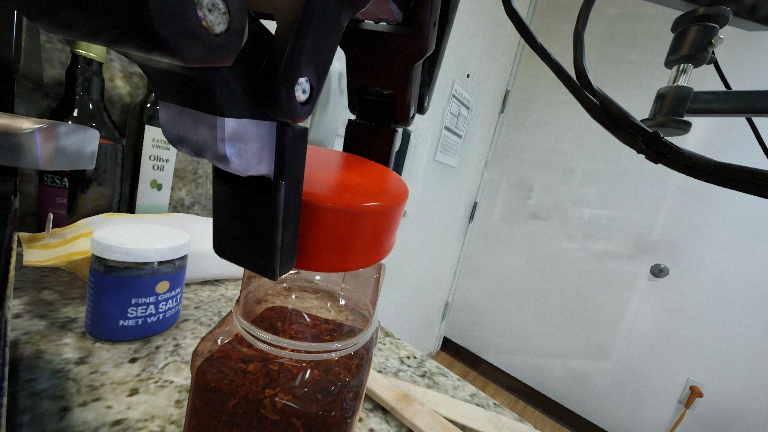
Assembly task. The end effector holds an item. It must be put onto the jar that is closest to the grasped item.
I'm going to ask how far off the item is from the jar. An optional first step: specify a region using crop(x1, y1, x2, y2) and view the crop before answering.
crop(190, 90, 460, 360)
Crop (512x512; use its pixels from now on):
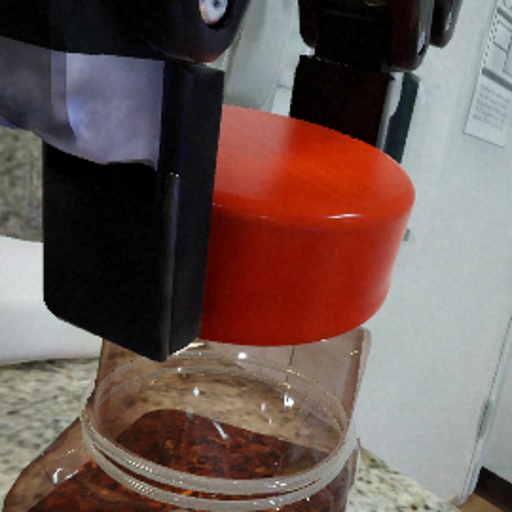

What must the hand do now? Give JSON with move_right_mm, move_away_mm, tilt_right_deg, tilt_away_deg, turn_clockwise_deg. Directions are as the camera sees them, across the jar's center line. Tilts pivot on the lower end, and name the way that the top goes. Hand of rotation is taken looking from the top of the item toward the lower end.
{"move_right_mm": 2.4, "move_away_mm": 2.2, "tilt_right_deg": 1, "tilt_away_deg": 15, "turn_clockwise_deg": 0}
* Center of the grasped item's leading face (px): (246, 256)
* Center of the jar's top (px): (248, 308)
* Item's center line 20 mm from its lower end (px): (264, 156)
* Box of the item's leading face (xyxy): [81, 196, 388, 347]
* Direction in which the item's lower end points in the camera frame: [-0.24, 0.89, 0.39]
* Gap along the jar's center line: 10.9 mm
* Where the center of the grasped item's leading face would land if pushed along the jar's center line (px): (235, 309)
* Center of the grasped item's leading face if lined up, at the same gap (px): (259, 255)
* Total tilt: 15°
